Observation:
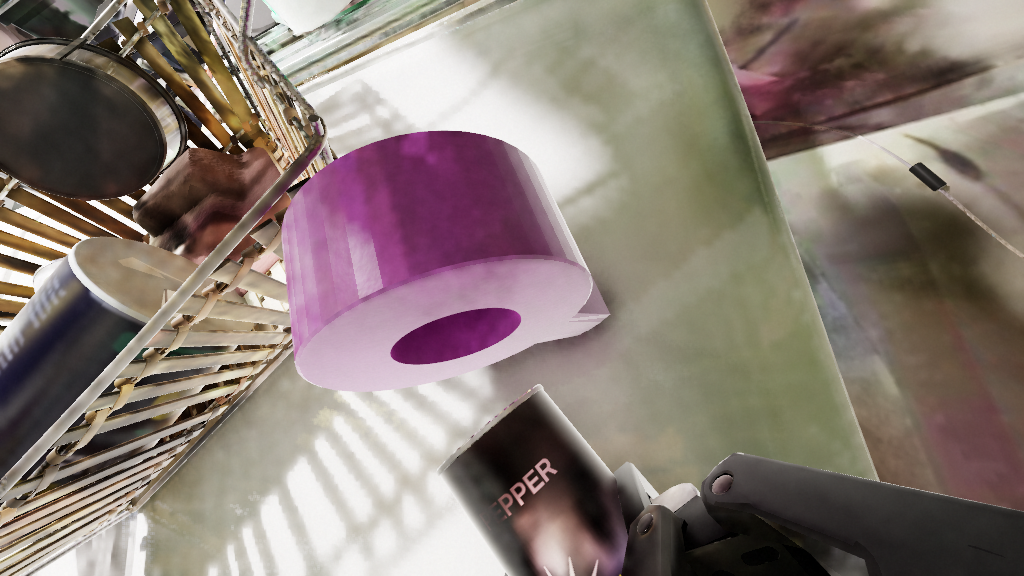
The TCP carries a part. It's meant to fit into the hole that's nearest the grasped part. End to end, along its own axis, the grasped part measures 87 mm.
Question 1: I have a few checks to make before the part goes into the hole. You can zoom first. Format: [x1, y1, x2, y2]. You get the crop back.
[330, 186, 720, 576]
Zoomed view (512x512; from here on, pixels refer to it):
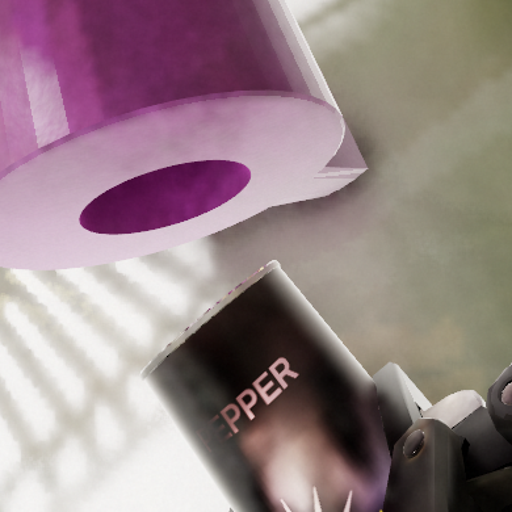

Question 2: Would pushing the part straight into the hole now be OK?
Not yet. Swing the part's back end 20° to the left and 2° toward the viewer, pivoting on its leading end. Shift the part 1.7 mm to the left and 11.2 mm toward the viewer. Then push it straight in.
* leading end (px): x=211, y=315
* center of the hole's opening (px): x=169, y=200
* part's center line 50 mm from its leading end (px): x=349, y=499
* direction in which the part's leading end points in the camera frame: [-0.63, -0.72, 0.29]
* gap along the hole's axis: 28.4 mm
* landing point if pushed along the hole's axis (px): x=179, y=211
